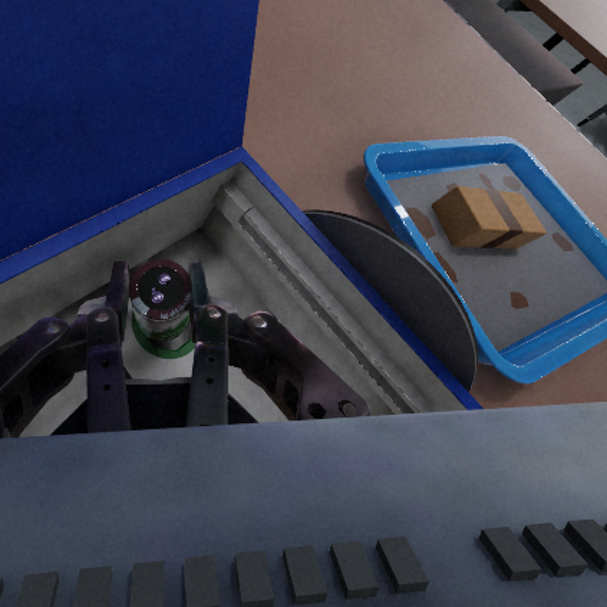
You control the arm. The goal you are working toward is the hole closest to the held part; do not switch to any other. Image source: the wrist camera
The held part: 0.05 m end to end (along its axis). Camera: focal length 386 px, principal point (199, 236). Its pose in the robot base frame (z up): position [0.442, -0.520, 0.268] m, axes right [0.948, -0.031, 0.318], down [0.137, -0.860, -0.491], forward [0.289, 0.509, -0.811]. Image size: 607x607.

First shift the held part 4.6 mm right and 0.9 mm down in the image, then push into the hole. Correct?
No. Tilt the held part's back end 15.3° right and 3.1° up in the image, pivoting on its bottom. Then make that move, and guide it straight in.
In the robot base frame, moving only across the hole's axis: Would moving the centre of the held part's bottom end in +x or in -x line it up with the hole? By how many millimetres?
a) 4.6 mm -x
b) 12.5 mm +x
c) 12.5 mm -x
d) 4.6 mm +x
d
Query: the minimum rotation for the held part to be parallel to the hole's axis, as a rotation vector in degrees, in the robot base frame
[-3, 15, 0]
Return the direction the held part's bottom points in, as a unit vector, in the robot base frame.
[0.27, 0.05, -0.96]
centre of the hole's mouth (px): (168, 321)
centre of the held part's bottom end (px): (163, 315)
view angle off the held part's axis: 16.6°
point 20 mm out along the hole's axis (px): (177, 310)
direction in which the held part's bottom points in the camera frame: [-0.06, 0.47, 0.88]
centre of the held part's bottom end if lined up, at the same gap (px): (170, 318)
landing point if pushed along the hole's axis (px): (160, 319)
